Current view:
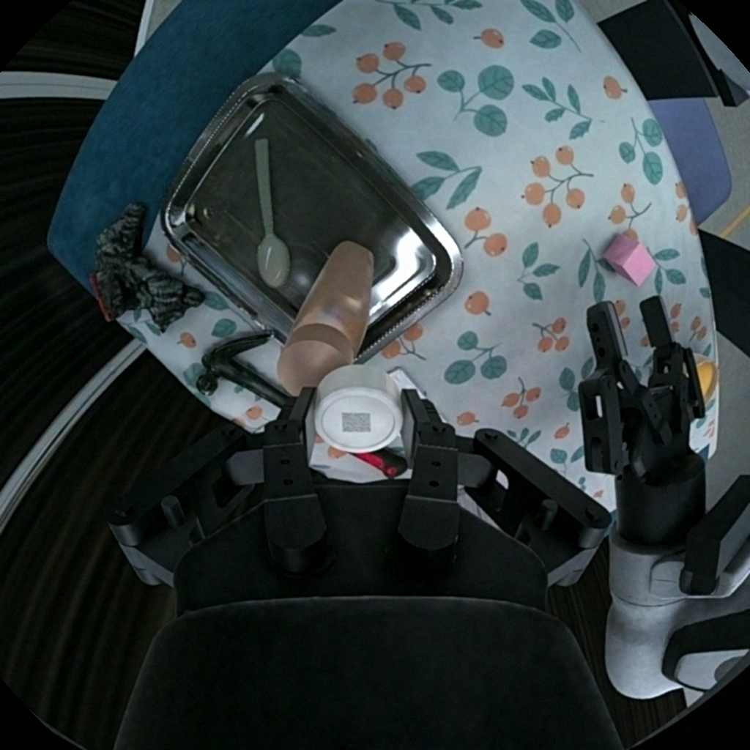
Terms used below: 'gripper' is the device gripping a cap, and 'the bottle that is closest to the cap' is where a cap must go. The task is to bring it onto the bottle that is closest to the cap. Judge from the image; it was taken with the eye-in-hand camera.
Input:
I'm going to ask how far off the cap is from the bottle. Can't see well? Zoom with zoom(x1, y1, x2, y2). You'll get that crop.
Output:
zoom(220, 250, 500, 530)
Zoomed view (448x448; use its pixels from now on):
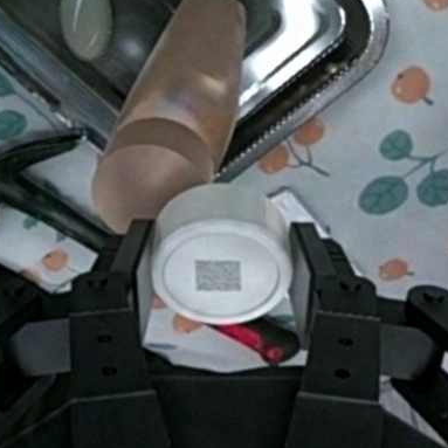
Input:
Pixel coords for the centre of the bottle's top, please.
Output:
(149, 198)
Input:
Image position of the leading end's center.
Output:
(221, 238)
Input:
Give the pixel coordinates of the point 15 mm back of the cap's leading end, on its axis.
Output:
(221, 271)
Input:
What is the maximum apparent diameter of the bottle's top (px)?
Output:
120 px
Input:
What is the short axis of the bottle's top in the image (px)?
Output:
98 px
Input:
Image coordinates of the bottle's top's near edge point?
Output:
(156, 145)
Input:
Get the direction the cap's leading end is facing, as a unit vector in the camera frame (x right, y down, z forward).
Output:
[-0.04, -0.58, 0.81]
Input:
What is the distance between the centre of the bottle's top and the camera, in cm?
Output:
16.2 cm
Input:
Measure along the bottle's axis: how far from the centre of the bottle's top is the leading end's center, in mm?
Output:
4 mm
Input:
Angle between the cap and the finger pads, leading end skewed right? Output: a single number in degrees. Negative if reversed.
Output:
0
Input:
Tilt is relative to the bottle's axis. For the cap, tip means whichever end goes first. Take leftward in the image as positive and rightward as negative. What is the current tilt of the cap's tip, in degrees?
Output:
3°
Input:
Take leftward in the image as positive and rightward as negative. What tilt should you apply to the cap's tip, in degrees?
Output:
-3°
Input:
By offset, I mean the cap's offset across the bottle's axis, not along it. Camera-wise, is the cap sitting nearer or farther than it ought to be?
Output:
farther
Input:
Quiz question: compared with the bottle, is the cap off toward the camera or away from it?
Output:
Away from it
